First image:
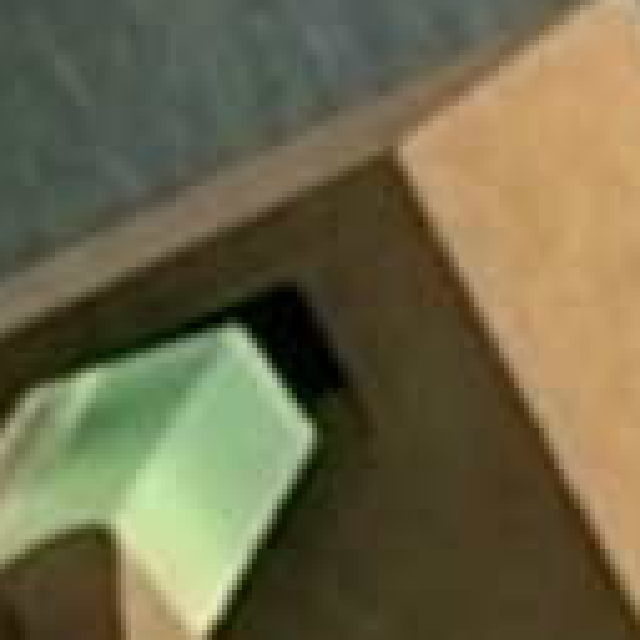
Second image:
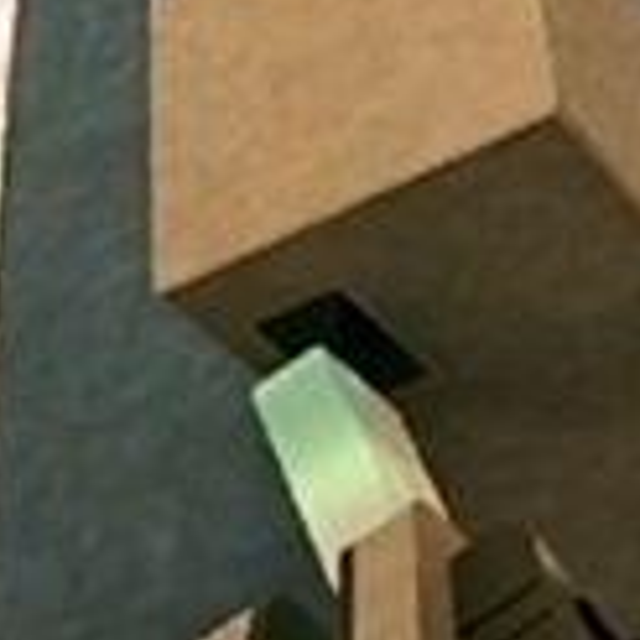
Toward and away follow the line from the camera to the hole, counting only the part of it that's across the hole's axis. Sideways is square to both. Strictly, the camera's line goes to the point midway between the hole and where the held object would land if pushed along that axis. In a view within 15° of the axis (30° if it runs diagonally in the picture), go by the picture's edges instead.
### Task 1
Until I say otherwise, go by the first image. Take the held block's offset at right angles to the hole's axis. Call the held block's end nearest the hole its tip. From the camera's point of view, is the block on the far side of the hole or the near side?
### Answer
The near side

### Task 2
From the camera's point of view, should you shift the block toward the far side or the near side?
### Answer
The far side

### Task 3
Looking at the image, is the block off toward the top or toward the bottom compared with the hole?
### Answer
It's off toward the top of the image.

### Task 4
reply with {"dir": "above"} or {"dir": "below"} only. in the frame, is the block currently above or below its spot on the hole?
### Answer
{"dir": "above"}

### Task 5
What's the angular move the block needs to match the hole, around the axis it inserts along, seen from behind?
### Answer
3 degrees counterclockwise

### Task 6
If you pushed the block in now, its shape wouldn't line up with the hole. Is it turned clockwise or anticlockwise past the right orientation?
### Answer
It's turned clockwise past it.

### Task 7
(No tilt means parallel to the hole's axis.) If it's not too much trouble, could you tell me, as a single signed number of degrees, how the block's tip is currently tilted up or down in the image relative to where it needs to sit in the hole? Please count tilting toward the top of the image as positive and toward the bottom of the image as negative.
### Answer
+13°
